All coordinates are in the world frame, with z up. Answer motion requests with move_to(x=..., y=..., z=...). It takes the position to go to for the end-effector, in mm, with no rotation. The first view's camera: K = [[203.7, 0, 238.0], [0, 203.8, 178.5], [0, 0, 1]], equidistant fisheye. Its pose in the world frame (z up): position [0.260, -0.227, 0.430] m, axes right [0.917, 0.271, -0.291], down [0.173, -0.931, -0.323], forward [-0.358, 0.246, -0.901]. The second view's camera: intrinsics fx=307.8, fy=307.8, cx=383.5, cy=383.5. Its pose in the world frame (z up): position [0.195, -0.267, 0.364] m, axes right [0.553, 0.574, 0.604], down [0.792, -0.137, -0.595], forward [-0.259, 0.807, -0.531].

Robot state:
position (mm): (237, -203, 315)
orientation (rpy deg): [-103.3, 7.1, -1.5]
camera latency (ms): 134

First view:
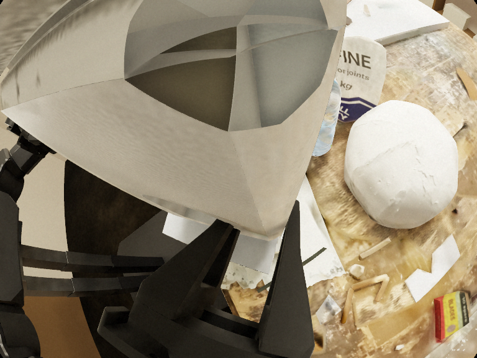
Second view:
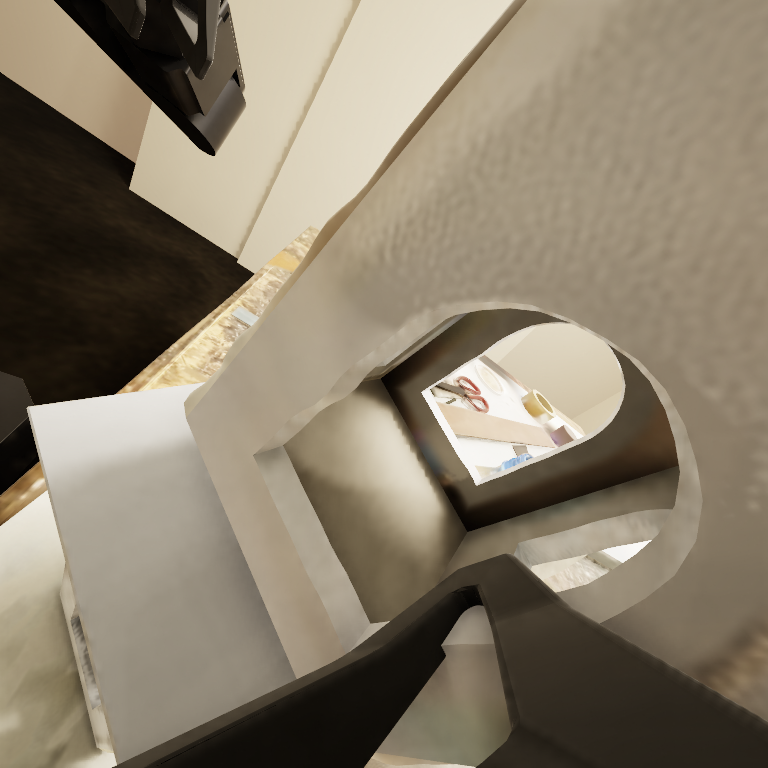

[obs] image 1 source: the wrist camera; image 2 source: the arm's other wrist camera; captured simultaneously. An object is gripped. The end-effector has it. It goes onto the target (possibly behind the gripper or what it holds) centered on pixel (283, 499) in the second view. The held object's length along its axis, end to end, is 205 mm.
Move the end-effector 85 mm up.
move_to(x=237, y=-203, z=400)
